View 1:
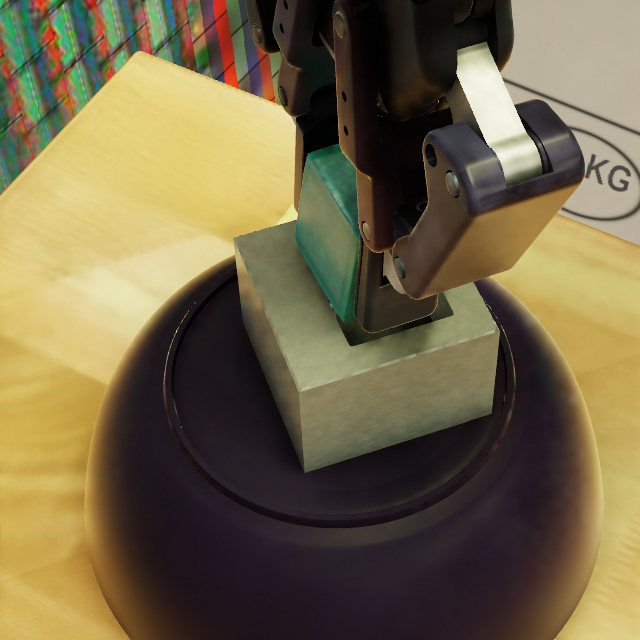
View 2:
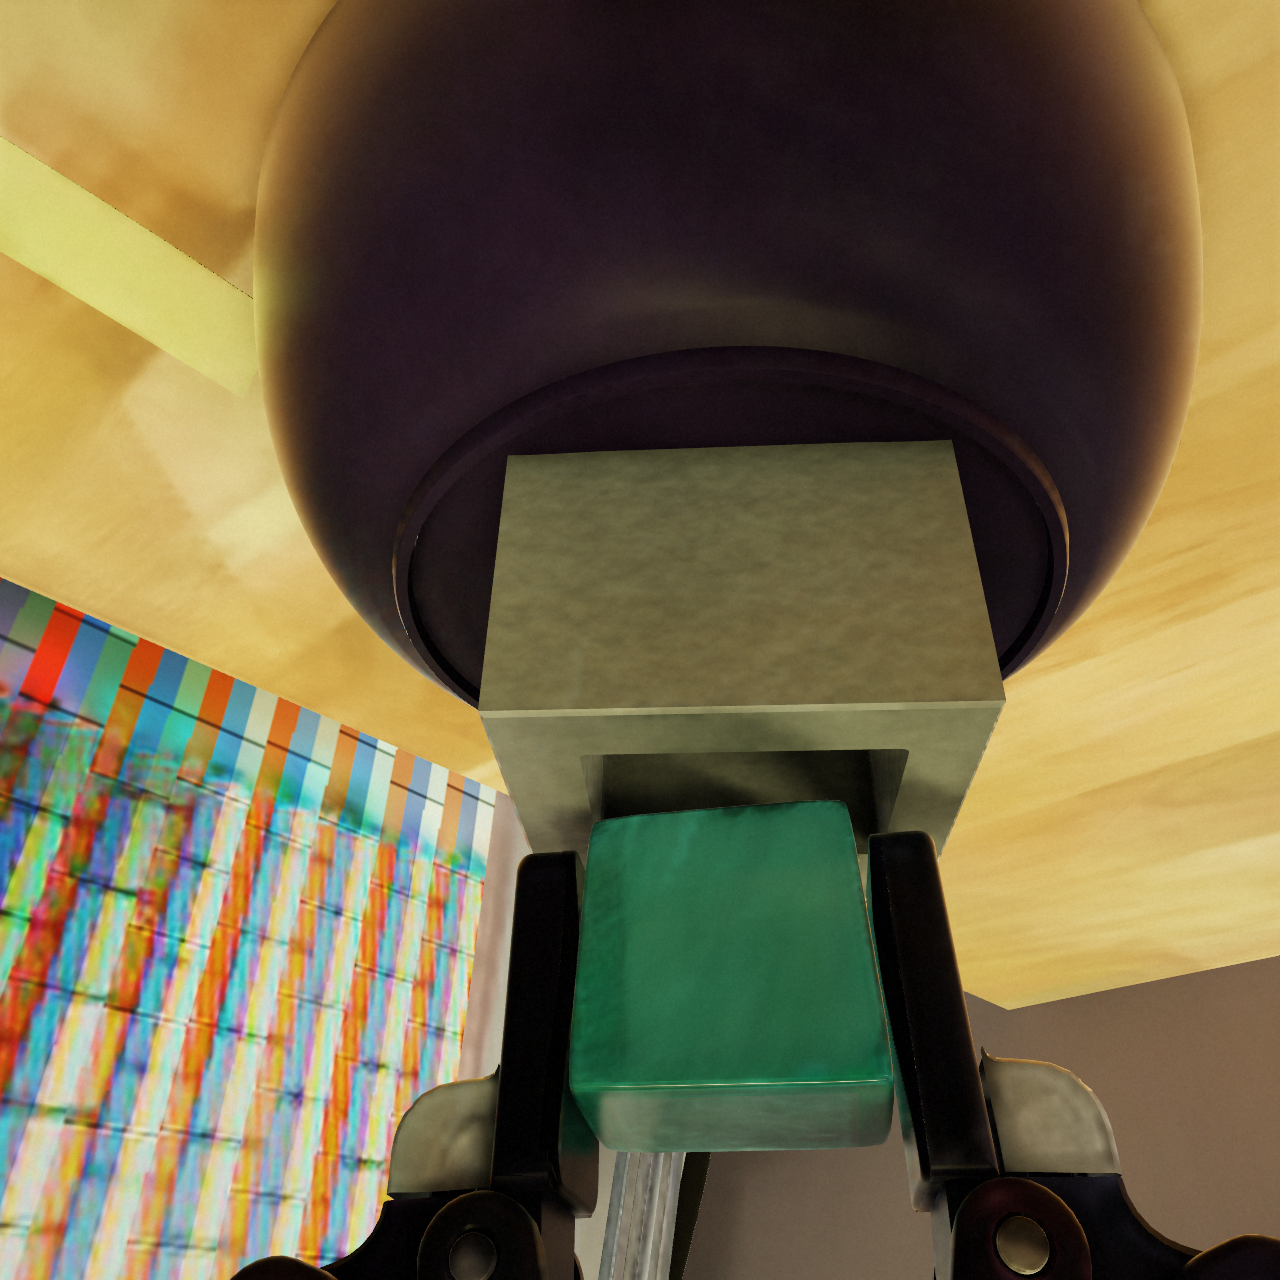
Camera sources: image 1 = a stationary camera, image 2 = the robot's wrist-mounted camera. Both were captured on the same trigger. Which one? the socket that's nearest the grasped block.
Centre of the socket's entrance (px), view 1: (377, 279)
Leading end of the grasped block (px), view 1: (357, 270)
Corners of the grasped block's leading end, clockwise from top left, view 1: (292, 241), (372, 218), (424, 299), (342, 325)
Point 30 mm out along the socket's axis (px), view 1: (376, 206)
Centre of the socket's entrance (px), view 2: (741, 808)
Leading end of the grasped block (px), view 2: (727, 853)
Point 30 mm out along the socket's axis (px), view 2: (751, 1050)
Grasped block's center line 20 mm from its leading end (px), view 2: (732, 1002)
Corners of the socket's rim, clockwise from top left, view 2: (577, 754), (912, 748), (880, 854), (601, 857)
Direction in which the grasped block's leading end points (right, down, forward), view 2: [0.02, -0.76, 0.65]
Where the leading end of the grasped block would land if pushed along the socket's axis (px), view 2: (726, 825)
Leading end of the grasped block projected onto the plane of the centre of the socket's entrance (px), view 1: (357, 279)
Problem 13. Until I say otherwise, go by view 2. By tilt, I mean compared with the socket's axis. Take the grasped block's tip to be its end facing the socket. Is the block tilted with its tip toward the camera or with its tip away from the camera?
It's tilted 6° with its tip away from the camera.
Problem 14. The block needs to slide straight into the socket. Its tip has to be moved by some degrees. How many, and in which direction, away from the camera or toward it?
6 degrees, toward the camera.
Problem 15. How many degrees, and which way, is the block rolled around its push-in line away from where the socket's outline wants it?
6° counterclockwise.
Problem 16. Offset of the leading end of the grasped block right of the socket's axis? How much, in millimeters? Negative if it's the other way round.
-2
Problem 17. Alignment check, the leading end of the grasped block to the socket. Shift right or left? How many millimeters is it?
2 mm right
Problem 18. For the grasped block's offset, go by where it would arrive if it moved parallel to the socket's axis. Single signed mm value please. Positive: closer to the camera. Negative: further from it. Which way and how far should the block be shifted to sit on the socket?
5
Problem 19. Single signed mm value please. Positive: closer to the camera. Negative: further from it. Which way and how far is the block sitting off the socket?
-5
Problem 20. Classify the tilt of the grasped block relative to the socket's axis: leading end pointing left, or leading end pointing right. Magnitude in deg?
0°
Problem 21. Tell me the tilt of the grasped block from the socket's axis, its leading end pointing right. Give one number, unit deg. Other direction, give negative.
0
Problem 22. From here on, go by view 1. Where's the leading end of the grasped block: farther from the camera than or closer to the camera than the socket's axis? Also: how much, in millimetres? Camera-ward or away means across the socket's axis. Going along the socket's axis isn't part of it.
0 mm
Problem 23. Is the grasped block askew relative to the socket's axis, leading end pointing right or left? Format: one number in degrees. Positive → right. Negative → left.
-6
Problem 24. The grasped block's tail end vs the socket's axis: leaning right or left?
Right
